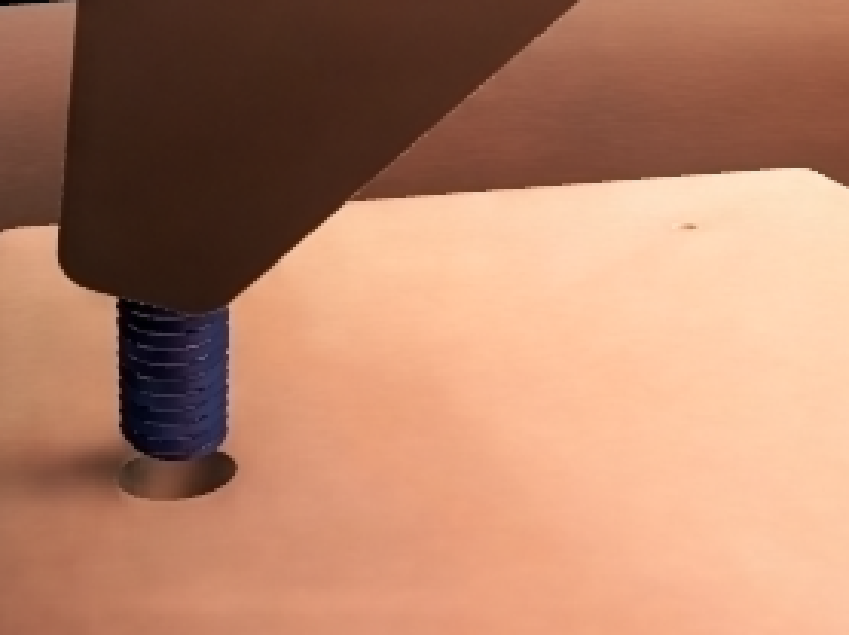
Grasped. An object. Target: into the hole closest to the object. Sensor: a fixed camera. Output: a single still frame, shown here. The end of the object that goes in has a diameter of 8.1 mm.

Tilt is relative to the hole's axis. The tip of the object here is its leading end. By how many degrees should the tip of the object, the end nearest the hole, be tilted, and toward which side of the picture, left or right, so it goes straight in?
4° to the right
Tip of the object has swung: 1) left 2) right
1
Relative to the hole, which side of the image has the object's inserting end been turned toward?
Left
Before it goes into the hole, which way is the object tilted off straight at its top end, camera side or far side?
Camera side
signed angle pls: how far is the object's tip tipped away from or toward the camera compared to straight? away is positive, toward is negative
+13°
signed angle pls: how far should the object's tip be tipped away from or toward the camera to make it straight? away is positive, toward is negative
-13°
